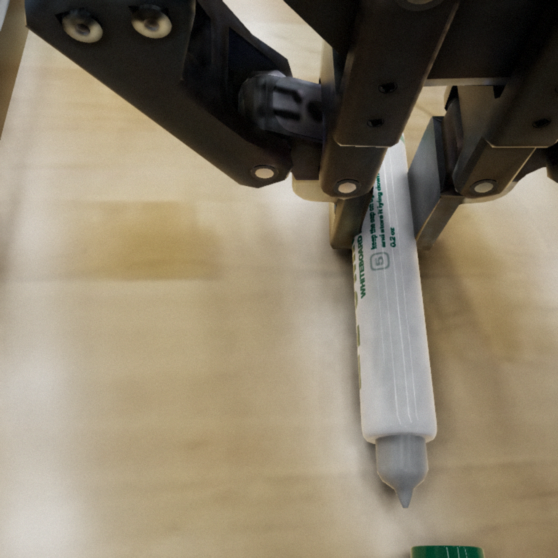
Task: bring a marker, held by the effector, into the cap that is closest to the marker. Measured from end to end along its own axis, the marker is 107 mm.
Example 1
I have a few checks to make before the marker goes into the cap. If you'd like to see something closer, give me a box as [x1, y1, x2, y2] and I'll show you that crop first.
[290, 298, 550, 558]
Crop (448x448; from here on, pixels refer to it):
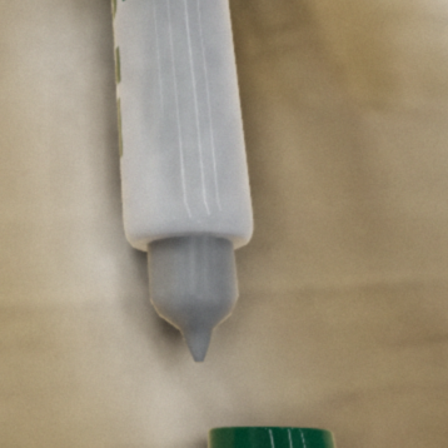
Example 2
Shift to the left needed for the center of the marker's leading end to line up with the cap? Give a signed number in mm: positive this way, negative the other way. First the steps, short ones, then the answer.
Leading end at (199, 362), cap at (269, 429)
Gap along the axis ≈ 7.8 mm
Pushed straight in, it lands at (204, 428)
Its miss has a component of 64.8 px to the left
Scale that way ≈ 8.17 px/mm
Offset = 64.8 / 8.17 = 7.9 mm
Answer: -7.9
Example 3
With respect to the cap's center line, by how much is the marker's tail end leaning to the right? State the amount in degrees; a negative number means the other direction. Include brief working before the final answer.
Leading end at (199, 362)
30 mm back along its center line: (180, 138)
If it were straight, that would be at (182, 139)
The difference has a component of 1.4 px to the left
At about 7.04 px/mm, that's 1.4 / 7.04 = 0.2 mm
Its tail end leans asin(0.2 / 30) = 0° that way
Answer: 0
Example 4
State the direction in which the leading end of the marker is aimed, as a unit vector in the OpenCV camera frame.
[-0.01, 0.89, -0.46]
